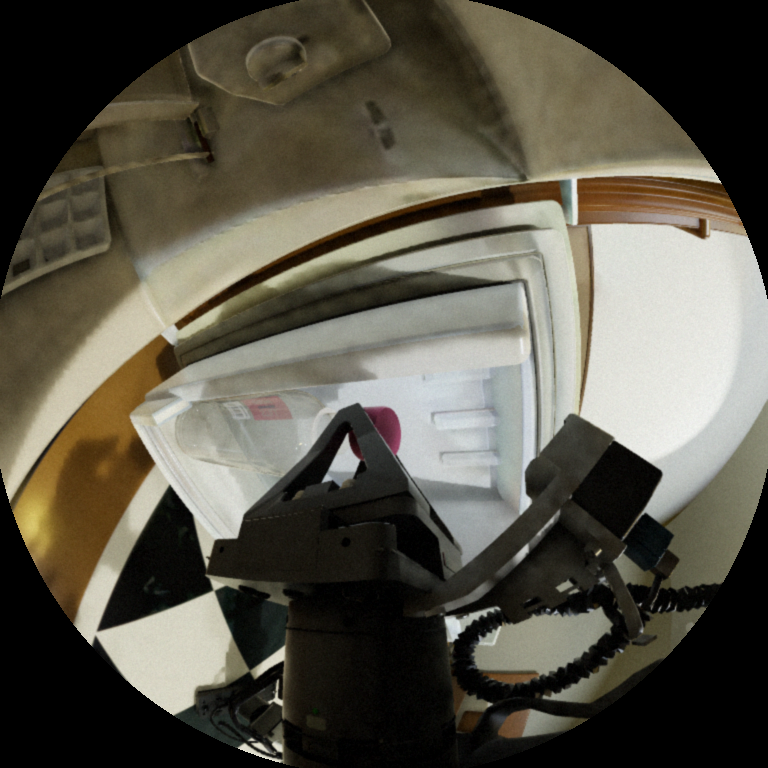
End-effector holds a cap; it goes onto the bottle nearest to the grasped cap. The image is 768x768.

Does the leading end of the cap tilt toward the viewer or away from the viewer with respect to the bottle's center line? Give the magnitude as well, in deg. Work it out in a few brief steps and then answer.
Leading end at [364, 434]
10 mm back along its center line: [379, 433]
If it were straight, that would be at [380, 433]
The difference has a component of 0.9 px toward the viewer
At about 0.79 px/mm, that's 0.9 / 0.79 = 1.1 mm
Its rear end leans asin(1.1 / 10) = 6° that way, so its leading end points away from the viewer
Answer: away, 6°
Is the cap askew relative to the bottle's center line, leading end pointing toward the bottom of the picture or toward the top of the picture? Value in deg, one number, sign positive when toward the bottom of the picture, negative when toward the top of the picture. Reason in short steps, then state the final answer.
Leading end at [364, 434]
10 mm back along its center line: [379, 433]
If it were straight, that would be at [380, 433]
The difference has a component of 0.0 px toward the top of the picture
At about 1.79 px/mm, that's 0.0 / 1.79 = 0.0 mm
Its rear end leans asin(0.0 / 10) = 0° that way
Answer: 0
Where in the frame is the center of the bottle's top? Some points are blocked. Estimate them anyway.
[340, 433]
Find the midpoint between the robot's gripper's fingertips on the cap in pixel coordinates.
[366, 427]
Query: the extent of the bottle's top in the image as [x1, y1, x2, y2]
[328, 412, 351, 454]
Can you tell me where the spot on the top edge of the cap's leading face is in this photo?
[364, 407]
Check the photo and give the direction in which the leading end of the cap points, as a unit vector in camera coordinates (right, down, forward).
[-0.85, 0.11, 0.51]
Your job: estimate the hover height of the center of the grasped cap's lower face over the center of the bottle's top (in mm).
15.3 mm
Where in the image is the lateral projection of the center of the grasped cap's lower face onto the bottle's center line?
[362, 433]
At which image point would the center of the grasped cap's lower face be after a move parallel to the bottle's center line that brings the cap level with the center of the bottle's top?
[342, 434]
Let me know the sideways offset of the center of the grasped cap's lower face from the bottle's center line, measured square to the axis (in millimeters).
2.1 mm
